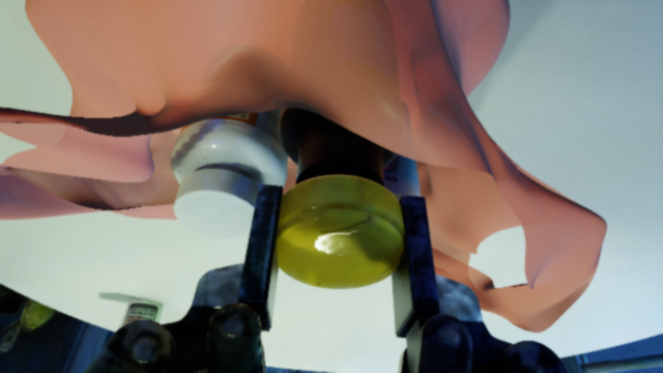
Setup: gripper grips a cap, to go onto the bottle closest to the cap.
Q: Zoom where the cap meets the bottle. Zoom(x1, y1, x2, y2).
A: zoom(210, 60, 450, 300)
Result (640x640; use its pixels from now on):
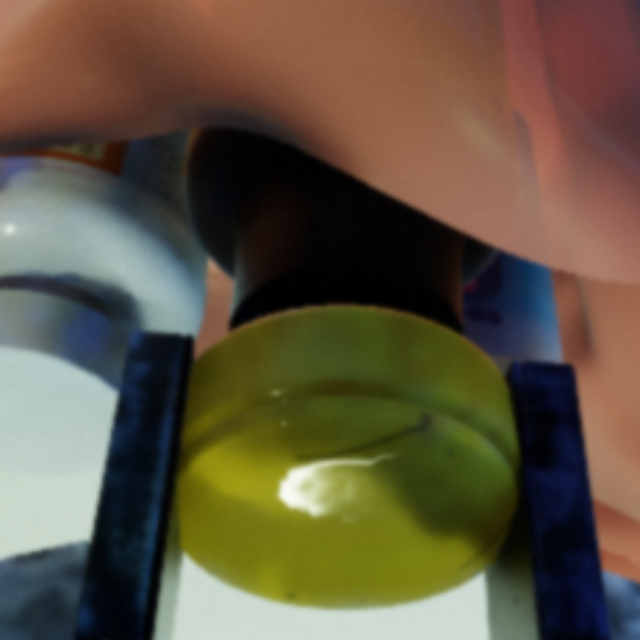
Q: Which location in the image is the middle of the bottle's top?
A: [345, 342]
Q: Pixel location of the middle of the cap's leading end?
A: [343, 421]
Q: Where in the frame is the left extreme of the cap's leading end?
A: [176, 418]
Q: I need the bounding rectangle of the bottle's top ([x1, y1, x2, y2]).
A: [228, 264, 463, 408]
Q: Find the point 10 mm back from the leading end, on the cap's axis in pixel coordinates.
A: [342, 491]
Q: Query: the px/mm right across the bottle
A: 7.5
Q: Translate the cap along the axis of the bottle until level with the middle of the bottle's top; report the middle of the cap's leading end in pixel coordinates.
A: [347, 310]
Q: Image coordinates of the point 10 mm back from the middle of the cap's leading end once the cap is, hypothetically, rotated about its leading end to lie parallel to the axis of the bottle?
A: [341, 495]
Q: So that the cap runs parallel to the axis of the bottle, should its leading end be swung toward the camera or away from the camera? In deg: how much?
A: toward, 5 deg
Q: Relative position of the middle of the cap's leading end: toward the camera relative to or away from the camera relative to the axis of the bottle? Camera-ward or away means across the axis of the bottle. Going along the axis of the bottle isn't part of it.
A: toward
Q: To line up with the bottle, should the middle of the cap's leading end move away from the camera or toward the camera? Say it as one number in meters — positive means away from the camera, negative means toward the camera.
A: +0.0068
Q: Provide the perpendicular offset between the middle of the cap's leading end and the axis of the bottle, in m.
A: 0.0068 m
